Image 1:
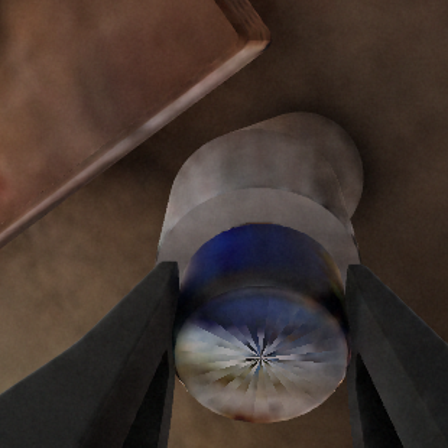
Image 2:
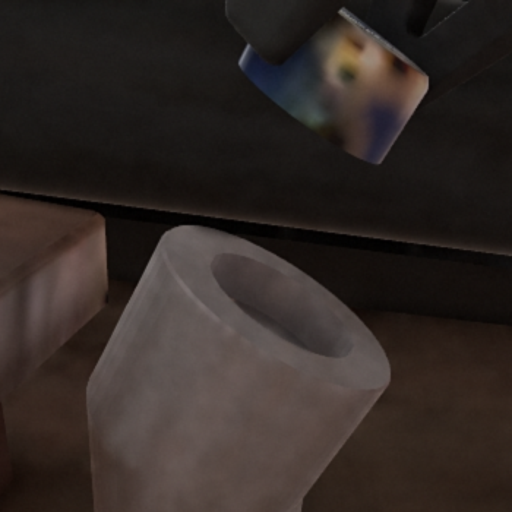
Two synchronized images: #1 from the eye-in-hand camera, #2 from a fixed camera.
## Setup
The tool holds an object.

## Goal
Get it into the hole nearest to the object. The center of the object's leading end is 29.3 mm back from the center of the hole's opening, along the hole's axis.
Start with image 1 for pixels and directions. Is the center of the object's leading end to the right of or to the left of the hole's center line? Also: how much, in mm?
right, 0.6 mm
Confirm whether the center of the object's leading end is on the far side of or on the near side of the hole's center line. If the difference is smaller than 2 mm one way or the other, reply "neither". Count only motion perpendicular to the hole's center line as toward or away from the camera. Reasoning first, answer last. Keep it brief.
Image 1: leading end at [261, 293], hole at [258, 279]
Image 2: leading end at [312, 112], hole at [284, 304]
Let g be the gap along the axis, d the offset away from image 1's camera, and s the offset to the right in image 1
s ≈ 0.6 mm
In image 1 it looks 2.5 mm out along the axis: 0.58 g + 0.82 d = 2.5
In image 2 it looks 31.2 mm out along the axis: 0.94 g - 0.19 d + 0.27 s = 31.2
Solving: g = 29.4 mm, d = -17.8 mm
Final answer: near side
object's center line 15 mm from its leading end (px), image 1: [261, 352]
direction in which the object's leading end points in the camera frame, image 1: [0.00, -0.36, 0.93]
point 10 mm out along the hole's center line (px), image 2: [312, 260]
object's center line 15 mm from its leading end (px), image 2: [358, 31]
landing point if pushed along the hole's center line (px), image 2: [235, 249]
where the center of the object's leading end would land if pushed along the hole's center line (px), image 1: [258, 214]
